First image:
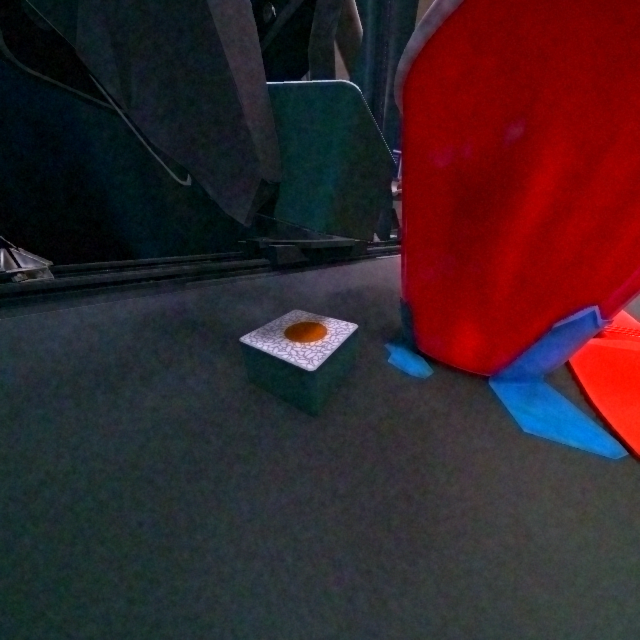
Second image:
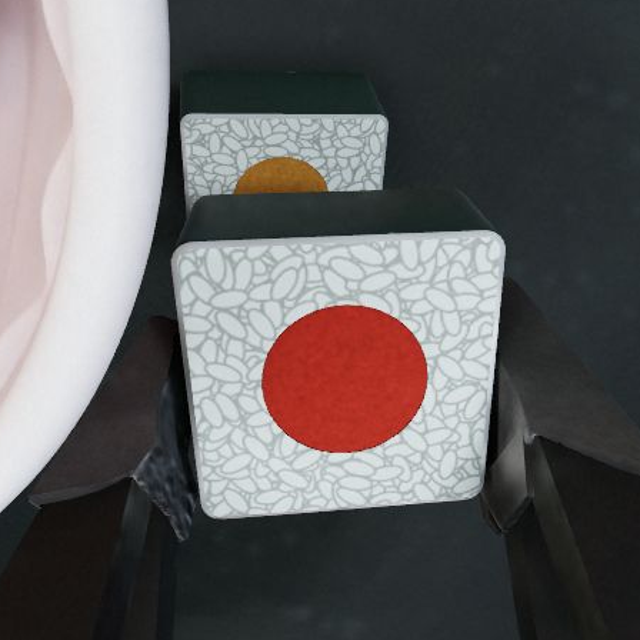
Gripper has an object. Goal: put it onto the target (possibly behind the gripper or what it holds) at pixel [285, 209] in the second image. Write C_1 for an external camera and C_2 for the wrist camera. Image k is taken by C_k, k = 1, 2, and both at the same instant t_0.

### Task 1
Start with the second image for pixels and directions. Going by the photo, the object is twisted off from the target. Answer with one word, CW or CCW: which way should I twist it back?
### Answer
CW
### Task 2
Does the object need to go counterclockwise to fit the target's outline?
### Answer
No
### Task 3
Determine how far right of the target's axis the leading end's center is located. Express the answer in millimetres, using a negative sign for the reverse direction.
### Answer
4.2
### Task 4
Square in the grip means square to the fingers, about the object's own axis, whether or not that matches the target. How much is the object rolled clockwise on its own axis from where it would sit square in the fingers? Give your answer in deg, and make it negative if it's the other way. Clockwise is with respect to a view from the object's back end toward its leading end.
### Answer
1.0
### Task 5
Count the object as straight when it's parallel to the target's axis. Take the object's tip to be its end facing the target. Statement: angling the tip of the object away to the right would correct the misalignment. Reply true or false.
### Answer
false
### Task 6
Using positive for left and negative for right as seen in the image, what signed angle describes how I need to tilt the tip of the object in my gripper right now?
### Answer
3.0°
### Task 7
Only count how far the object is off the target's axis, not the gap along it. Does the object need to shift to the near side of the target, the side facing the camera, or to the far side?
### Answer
far
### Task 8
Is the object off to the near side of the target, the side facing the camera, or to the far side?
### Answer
near
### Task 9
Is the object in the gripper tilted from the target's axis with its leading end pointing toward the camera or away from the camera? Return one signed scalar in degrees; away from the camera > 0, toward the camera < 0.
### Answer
15.9
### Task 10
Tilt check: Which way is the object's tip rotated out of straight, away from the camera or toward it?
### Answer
The tip is rotated 15.9° away from the camera.
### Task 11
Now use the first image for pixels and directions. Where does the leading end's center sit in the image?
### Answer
[299, 223]
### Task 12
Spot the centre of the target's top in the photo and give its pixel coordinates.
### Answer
[301, 330]
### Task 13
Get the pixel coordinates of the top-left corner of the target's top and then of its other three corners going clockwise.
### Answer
[235, 338], [295, 308], [360, 323], [312, 371]
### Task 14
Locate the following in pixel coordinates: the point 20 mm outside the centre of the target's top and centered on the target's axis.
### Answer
[298, 283]
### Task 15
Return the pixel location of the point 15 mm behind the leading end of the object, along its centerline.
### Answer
[310, 162]
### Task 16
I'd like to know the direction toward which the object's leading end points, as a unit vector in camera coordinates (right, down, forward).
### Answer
[-0.25, 0.85, 0.46]
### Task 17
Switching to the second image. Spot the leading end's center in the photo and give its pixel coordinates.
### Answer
[334, 316]
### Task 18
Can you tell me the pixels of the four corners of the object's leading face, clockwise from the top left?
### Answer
[190, 194], [467, 186], [456, 422], [213, 433]
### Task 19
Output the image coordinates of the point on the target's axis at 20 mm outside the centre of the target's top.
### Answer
[296, 269]
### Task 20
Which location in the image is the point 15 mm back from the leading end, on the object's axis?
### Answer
[339, 361]
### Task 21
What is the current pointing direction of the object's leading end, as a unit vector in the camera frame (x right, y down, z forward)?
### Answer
[-0.07, -0.40, 0.91]
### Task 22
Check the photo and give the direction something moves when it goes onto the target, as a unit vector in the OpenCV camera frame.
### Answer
[-0.16, -0.62, 0.77]
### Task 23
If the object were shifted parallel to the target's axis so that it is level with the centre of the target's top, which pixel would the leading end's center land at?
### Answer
[303, 184]
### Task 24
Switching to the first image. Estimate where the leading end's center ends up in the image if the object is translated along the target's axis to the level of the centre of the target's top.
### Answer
[307, 337]
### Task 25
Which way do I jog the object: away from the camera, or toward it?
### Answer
away
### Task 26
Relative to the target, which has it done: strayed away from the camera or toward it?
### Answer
toward
